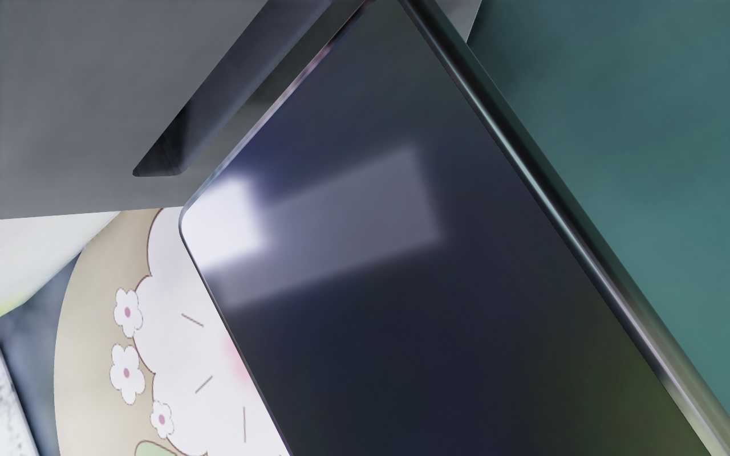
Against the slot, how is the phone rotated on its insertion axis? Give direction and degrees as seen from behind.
Clockwise 2°
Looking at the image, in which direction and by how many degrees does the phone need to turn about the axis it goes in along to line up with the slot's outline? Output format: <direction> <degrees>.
counterclockwise 2
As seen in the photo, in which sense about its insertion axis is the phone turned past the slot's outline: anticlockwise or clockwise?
clockwise
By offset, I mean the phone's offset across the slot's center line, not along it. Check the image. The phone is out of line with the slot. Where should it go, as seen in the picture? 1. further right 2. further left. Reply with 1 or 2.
2
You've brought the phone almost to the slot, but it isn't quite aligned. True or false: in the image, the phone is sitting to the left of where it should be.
False
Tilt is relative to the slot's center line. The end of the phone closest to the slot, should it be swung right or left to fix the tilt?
It should be swung right.
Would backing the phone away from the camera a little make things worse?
No
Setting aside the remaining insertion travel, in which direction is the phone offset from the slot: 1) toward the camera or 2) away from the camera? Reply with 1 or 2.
1
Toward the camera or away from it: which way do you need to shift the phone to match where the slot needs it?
Away
